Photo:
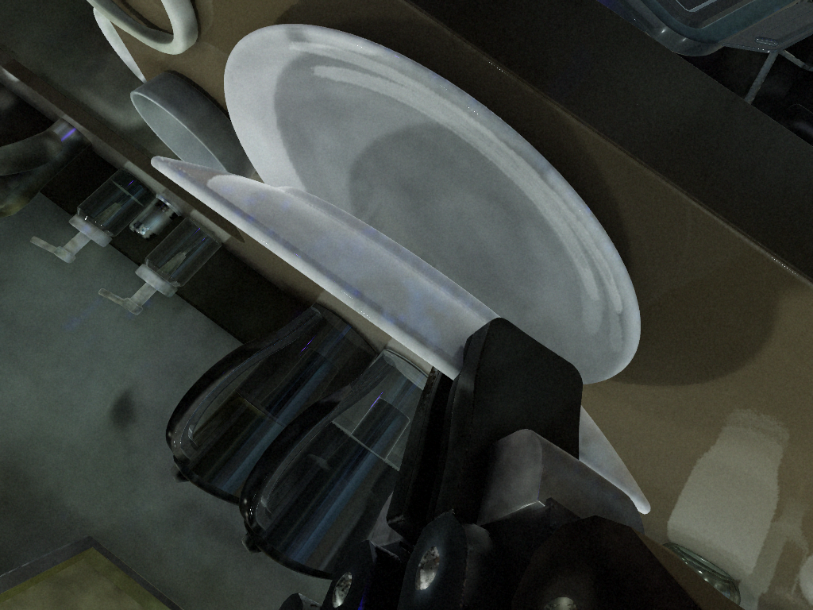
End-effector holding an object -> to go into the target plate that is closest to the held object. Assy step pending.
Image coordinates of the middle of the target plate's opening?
(406, 254)

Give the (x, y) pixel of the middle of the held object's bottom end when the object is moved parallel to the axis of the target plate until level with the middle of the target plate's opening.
(446, 264)

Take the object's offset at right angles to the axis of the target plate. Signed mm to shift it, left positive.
16.4 mm

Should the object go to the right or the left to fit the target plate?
It should go to the left.

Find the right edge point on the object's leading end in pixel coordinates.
(557, 392)

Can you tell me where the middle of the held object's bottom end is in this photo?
(422, 296)

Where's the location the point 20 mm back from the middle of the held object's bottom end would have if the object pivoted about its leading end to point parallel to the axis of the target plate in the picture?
(394, 335)

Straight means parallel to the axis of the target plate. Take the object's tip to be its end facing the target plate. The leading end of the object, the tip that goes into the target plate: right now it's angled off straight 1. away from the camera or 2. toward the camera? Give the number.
2

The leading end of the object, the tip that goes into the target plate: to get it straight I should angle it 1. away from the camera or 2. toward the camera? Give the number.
1

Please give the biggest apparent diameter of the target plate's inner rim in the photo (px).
482 px

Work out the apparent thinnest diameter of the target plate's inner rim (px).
196 px

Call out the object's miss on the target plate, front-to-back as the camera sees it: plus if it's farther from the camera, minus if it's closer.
-17.9 mm

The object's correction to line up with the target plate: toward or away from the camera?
Away

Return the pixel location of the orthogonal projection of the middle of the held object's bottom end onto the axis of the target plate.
(384, 282)

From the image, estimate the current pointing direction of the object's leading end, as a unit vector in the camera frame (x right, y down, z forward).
[0.58, -0.81, 0.08]

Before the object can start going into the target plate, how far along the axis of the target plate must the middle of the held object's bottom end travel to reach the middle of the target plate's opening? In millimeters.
17.2 mm
